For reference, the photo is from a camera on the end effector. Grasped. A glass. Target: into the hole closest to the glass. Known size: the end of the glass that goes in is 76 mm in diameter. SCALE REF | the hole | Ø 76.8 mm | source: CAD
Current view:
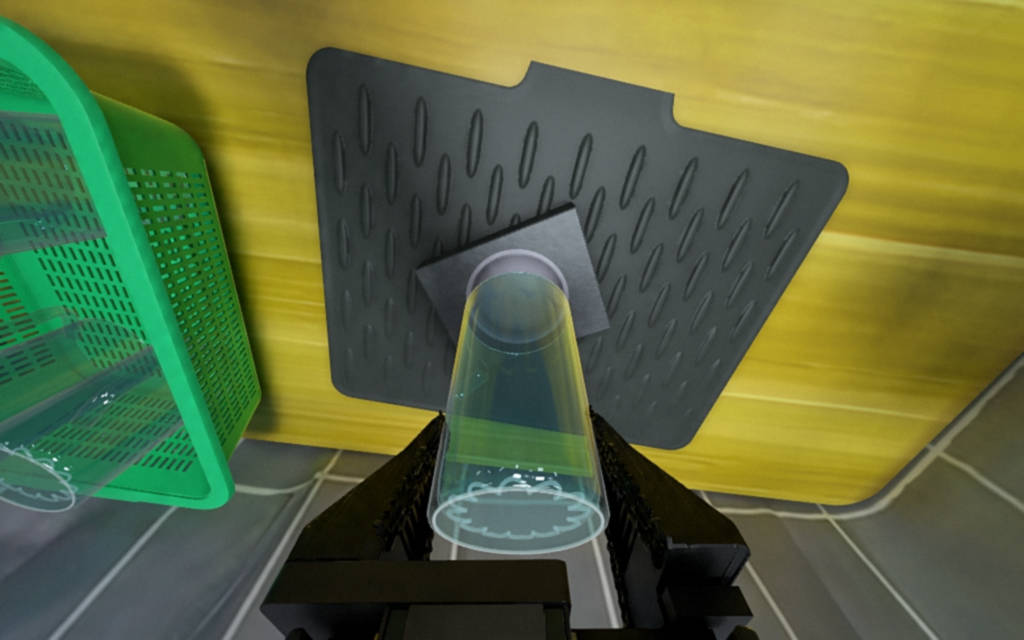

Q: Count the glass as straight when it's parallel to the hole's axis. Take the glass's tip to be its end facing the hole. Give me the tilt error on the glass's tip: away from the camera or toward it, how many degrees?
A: Toward the camera, 12°
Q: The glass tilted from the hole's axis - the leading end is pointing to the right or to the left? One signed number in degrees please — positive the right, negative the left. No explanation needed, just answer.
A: -2
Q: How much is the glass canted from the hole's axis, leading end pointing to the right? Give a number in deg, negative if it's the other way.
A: -2
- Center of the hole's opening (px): (517, 299)
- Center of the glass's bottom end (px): (517, 316)
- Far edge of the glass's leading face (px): (515, 354)
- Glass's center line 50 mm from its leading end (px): (517, 368)
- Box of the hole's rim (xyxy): [470, 253, 564, 340]
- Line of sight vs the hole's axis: 23°
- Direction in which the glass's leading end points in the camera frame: [0.01, -0.63, 0.78]
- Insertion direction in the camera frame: [0.03, -0.46, 0.89]
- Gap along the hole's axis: 32.7 mm
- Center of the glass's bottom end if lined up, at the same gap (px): (516, 317)
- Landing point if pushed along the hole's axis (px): (517, 299)
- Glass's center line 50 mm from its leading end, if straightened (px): (515, 355)
